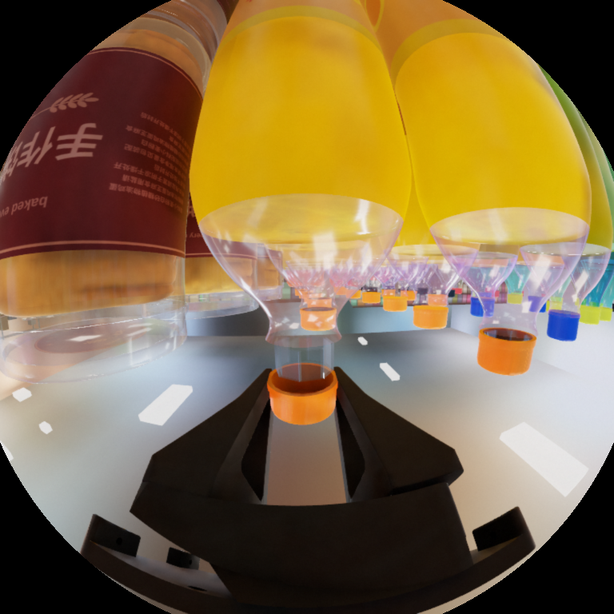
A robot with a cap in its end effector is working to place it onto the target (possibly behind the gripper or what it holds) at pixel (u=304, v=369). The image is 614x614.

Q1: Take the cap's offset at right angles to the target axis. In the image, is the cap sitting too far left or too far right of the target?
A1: Left
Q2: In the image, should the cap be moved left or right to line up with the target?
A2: Right
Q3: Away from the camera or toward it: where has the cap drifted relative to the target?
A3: Toward it
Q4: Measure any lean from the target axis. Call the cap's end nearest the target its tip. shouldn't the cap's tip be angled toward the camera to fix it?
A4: no
